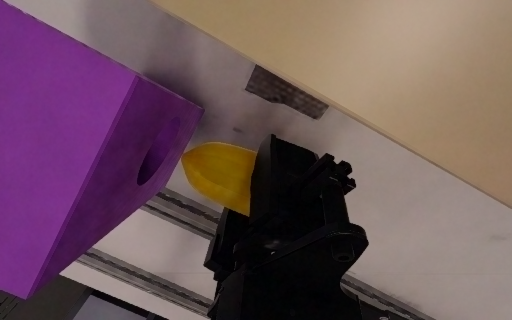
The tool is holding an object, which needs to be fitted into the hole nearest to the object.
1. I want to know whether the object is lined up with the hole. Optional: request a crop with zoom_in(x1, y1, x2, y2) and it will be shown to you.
zoom_in(100, 70, 270, 240)
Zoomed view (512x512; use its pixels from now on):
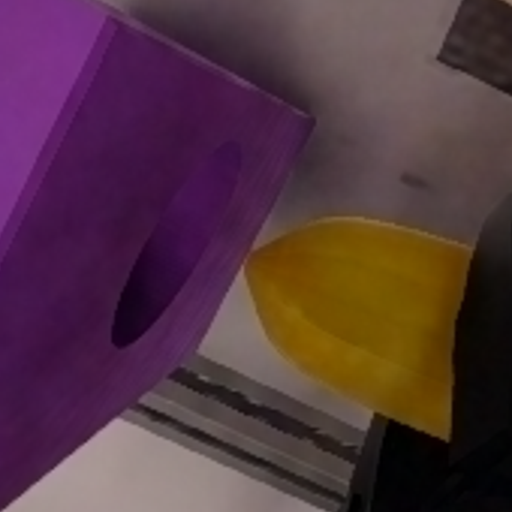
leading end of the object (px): (245, 261)
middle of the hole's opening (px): (182, 243)
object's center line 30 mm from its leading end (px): (421, 326)
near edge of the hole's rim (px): (152, 229)
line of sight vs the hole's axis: 77 deg
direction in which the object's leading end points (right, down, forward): [-0.88, -0.36, -0.32]

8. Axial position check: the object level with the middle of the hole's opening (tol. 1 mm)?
no
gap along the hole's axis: 8.7 mm
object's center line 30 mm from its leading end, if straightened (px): (417, 351)

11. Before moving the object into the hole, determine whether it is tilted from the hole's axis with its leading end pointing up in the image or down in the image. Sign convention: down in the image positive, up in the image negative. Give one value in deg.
7

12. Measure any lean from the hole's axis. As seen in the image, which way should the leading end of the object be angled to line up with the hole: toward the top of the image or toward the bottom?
top

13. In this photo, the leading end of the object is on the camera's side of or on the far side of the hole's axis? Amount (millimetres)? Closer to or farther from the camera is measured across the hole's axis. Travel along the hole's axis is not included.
far side, 3.1 mm

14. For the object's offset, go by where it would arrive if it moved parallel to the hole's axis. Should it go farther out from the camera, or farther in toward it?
Farther in toward the camera, 3.1 mm.

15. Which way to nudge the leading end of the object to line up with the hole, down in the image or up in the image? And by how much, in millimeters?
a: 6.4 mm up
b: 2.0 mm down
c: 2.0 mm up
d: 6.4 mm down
b

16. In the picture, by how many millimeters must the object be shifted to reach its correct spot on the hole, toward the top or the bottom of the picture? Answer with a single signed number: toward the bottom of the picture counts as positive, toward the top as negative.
+2.0 mm

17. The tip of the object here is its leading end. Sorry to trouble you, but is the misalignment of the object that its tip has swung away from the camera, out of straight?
No

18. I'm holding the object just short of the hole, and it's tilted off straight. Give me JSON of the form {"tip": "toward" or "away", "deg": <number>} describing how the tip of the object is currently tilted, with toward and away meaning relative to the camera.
{"tip": "toward", "deg": 10}
